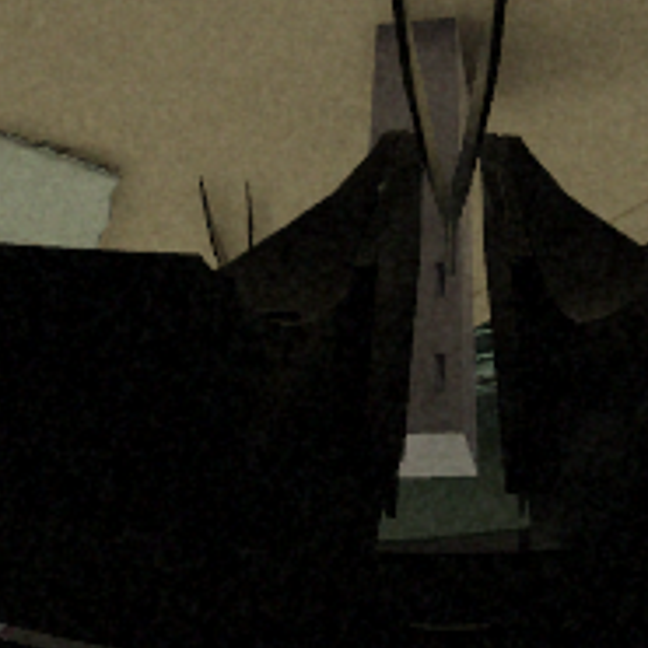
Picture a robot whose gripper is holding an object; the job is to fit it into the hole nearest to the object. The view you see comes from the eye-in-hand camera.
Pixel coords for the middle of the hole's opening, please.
(439, 279)
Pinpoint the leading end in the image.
(450, 264)
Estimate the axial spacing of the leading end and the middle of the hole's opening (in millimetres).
10.0
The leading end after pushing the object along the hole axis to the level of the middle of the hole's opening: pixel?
(454, 284)
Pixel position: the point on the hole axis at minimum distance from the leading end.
(433, 259)
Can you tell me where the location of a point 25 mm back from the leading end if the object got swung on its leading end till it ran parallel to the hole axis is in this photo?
(436, 205)
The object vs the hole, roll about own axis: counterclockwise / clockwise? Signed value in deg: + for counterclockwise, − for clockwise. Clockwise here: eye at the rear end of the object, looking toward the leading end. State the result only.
0
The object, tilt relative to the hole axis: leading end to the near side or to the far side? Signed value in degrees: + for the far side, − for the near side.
11
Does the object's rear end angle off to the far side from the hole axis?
no
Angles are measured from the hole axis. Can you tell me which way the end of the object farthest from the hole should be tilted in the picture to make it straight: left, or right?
Left
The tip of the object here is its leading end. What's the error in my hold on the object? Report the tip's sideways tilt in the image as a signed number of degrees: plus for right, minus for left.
-4°
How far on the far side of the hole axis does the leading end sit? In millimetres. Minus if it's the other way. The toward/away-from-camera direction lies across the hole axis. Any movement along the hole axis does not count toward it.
-2.3
